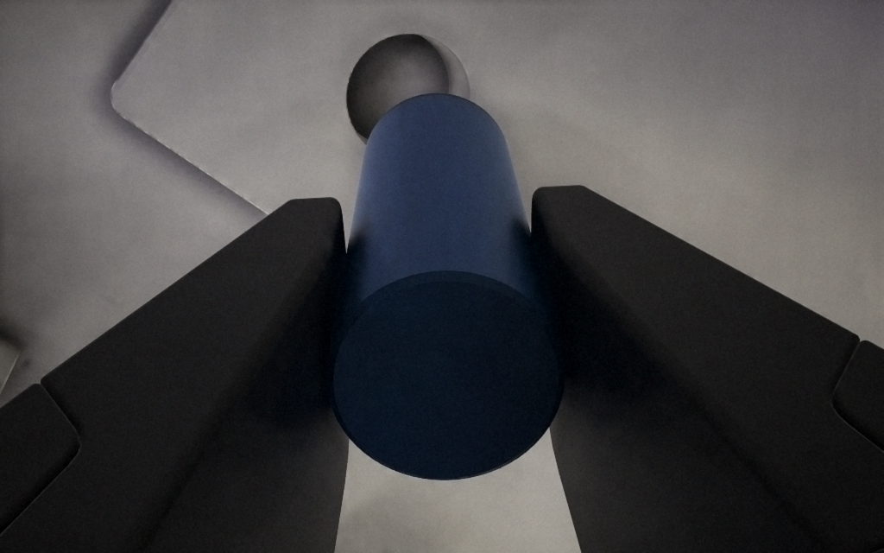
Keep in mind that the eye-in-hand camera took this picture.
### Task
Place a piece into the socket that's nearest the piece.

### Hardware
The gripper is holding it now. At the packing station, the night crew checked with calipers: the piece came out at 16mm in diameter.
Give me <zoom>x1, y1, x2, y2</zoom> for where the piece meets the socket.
<zoom>210, 0, 750, 540</zoom>
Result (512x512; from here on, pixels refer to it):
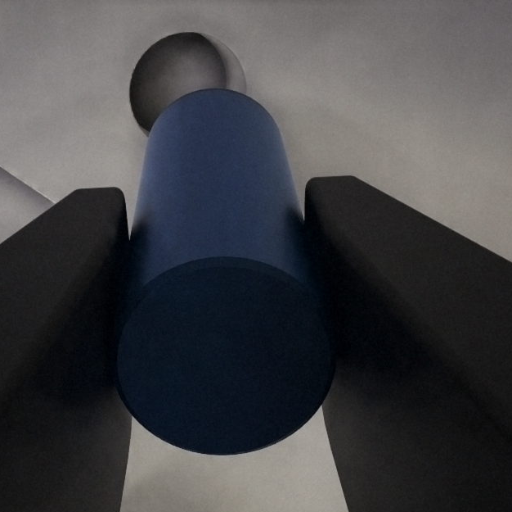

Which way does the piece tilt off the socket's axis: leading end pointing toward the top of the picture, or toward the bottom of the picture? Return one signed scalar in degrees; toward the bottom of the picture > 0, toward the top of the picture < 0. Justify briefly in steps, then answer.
Leading end at [214, 155]
30 mm back along its center line: [219, 258]
If it were straight, that would be at [285, 217]
The difference has a component of 39.8 px toward the bottom of the picture
At about 11.04 px/mm, that's 39.8 / 11.04 = 3.6 mm
Its rear end leans asin(3.6 / 30) = 7° that way, so its leading end points toward the top of the picture
Answer: -7

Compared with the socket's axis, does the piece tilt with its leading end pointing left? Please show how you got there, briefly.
Leading end at [214, 155]
30 mm back along its center line: [219, 258]
If it were straight, that would be at [285, 217]
The difference has a component of 63.8 px left
At about 11.12 px/mm, that's 63.8 / 11.12 = 5.7 mm
Its rear end leans asin(5.7 / 30) = 11° that way, so its leading end points right
Answer: no

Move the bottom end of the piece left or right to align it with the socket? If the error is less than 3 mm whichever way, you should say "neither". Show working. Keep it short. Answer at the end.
Leading end at [214, 155], socket at [189, 93]
Gap along the axis ≈ 27.2 mm
Pushed straight in, it lands at [175, 121]
Its miss has a component of 13.7 px left
Scale that way ≈ 6.94 px/mm
Offset = 13.7 / 6.94 = 2.0 mm
Answer: neither

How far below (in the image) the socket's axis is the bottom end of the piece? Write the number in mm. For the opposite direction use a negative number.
3.9

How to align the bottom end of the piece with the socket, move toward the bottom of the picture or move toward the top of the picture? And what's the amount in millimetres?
3.9 mm up
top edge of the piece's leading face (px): [214, 87]
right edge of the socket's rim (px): [247, 91]
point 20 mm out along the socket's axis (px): [218, 112]
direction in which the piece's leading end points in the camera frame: [-0.02, -0.40, 0.92]
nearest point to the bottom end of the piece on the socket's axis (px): [231, 121]
